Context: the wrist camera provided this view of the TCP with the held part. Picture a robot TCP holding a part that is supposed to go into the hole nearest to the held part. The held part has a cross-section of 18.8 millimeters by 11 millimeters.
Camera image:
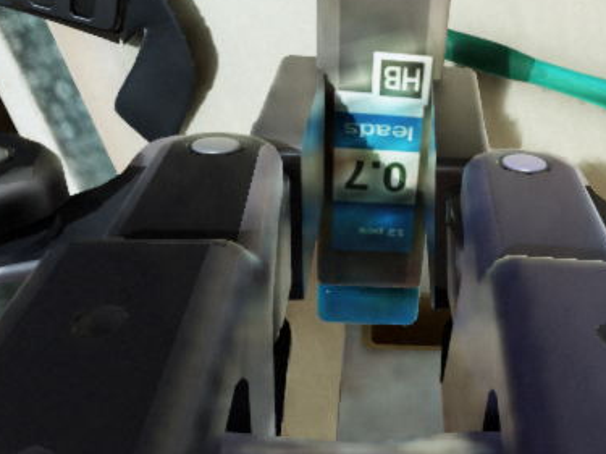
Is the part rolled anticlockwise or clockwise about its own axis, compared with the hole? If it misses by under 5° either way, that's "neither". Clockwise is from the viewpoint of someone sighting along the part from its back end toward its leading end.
neither
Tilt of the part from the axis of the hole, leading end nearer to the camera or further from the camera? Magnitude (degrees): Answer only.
12° nearer
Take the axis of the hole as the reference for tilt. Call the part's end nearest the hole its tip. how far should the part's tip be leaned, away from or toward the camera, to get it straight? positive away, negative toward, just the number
+12°
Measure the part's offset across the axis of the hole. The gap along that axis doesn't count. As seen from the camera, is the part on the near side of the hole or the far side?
near
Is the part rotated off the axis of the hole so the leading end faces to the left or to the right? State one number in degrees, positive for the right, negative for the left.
1
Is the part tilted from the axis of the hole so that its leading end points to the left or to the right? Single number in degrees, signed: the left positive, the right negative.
-1
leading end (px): (367, 309)
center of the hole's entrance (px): (420, 320)
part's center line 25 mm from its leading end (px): (373, 197)
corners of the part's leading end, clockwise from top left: (321, 290), (414, 294), (416, 329), (316, 326)
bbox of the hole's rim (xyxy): [370, 295, 470, 347]
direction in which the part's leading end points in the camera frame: [-0.10, 0.85, 0.51]
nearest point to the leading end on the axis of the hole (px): (427, 275)
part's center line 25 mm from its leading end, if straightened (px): (373, 214)
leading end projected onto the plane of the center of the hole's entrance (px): (364, 355)
